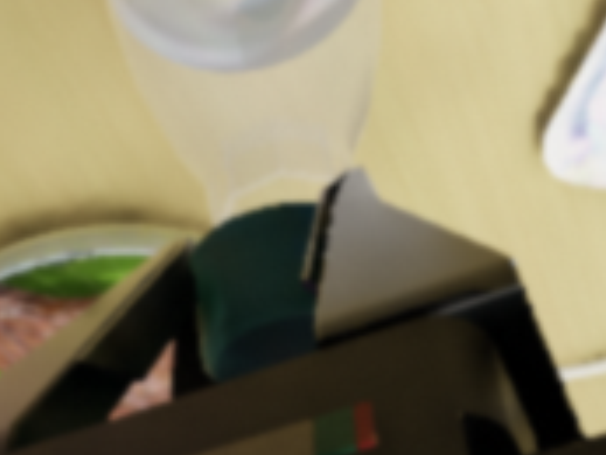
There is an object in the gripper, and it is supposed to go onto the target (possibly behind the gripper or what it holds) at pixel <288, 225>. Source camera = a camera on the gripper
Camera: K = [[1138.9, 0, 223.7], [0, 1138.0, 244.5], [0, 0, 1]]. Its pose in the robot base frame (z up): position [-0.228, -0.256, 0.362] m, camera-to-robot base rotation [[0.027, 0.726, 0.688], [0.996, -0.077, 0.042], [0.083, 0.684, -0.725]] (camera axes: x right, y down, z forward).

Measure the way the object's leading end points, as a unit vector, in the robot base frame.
[-0.19, -0.02, -0.98]

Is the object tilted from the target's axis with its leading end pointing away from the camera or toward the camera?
toward

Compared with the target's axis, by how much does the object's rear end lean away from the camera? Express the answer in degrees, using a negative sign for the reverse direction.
11.1

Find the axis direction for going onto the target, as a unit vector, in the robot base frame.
[0.00, 0.00, -1.00]

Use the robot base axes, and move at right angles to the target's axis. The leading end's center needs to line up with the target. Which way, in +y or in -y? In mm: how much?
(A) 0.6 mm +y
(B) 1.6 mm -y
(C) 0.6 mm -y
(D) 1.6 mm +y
D

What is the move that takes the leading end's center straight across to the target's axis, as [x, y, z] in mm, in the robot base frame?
[-0.3, 1.6, 0.0]

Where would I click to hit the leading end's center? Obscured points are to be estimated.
(285, 262)

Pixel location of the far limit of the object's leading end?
(294, 312)

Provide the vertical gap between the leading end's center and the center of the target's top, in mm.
8.4 mm

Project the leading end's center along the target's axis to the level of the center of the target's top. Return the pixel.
(279, 227)

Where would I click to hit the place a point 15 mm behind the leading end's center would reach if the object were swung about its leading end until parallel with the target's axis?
(297, 330)

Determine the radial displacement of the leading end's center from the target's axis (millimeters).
1.6 mm
